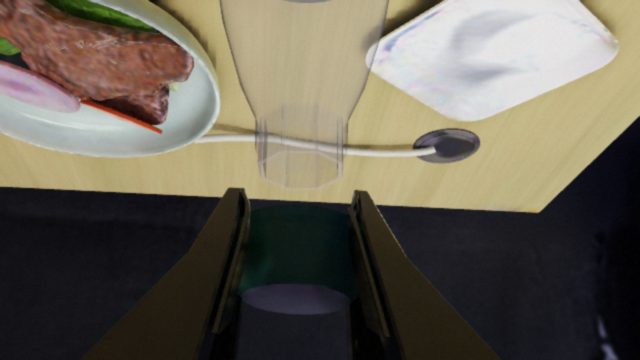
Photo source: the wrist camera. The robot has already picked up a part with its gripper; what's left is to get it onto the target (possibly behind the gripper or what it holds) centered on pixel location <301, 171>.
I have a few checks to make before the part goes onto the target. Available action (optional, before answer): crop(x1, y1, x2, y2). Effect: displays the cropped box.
crop(190, 110, 410, 330)
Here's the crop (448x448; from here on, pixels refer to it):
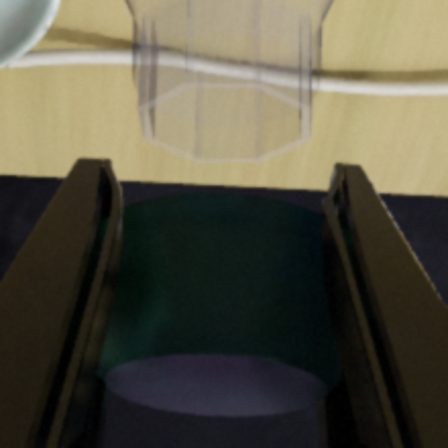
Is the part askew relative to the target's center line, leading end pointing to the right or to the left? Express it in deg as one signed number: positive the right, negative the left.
2
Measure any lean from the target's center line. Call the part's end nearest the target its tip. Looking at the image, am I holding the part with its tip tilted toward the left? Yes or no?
No
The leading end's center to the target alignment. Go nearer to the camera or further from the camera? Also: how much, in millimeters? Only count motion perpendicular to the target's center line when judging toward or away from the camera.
3.0 mm further
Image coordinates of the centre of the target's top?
(226,125)
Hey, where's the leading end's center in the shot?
(224,244)
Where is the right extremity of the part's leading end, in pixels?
(349,250)
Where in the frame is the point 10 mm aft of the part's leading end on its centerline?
(219,319)
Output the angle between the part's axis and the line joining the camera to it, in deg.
68
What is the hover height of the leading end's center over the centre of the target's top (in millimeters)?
18.8
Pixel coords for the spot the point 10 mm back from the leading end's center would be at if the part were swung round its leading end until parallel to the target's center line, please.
(222,319)
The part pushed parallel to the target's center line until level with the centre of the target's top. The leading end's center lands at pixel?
(226,114)
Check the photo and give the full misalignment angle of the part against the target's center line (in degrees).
2
